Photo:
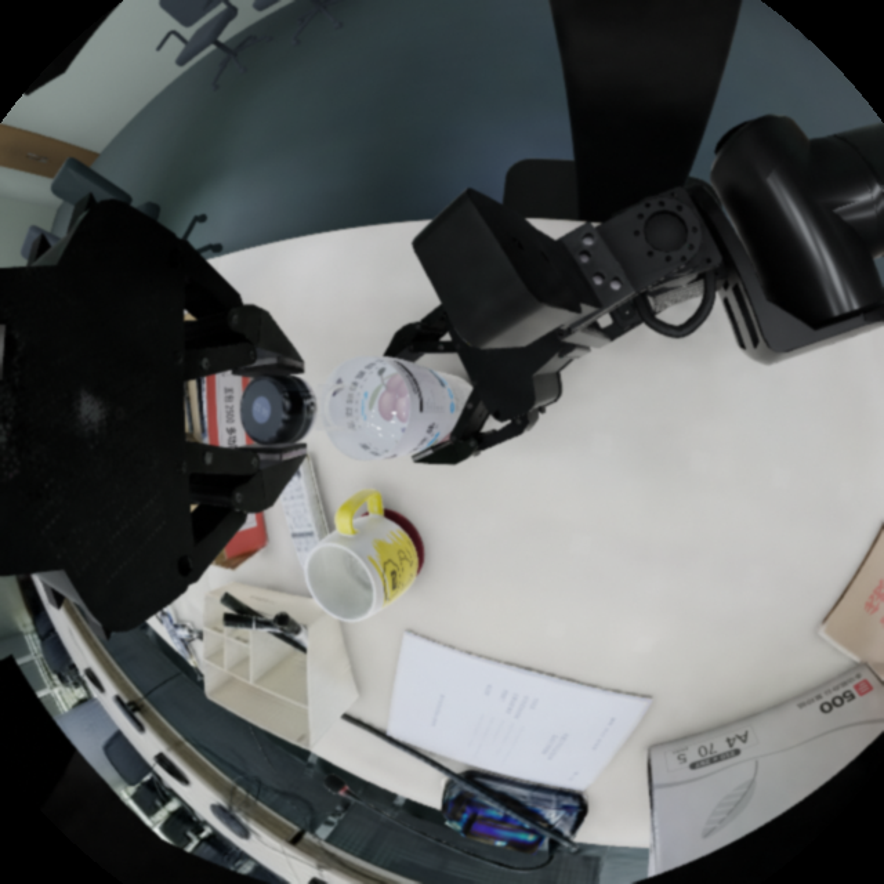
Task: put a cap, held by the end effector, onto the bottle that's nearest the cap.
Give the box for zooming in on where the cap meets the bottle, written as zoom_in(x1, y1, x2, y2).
zoom_in(250, 340, 390, 480)
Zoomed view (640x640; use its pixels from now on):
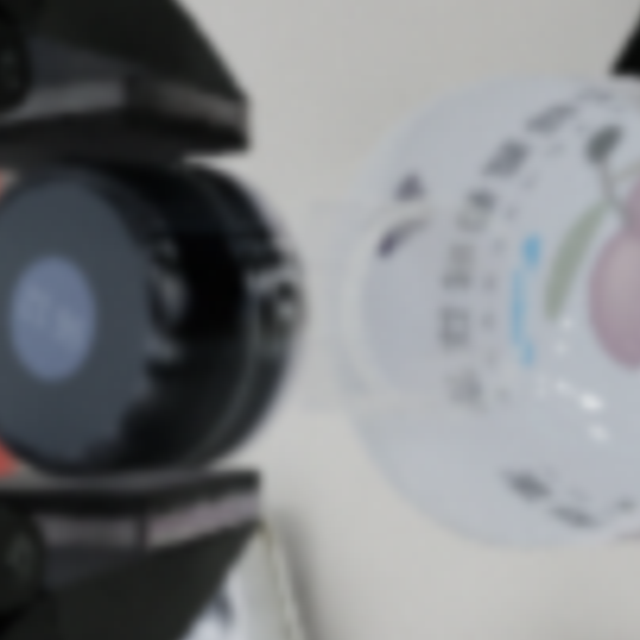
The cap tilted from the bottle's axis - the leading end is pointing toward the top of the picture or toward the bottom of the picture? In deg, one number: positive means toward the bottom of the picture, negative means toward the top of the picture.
0
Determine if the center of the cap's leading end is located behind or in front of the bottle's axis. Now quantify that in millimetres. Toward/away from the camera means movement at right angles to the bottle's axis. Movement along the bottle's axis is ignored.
behind, 1.7 mm
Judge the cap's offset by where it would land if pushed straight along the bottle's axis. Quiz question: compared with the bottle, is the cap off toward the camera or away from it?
Away from it
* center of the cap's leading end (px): [187, 315]
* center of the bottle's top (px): [337, 306]
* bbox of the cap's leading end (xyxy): [77, 163, 310, 469]
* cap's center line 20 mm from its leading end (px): [53, 317]
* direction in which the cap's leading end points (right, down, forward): [0.29, -0.08, 0.95]
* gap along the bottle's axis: 23.2 mm
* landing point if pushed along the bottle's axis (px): [326, 314]
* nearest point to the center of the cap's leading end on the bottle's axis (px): [199, 307]
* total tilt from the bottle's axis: 3 degrees
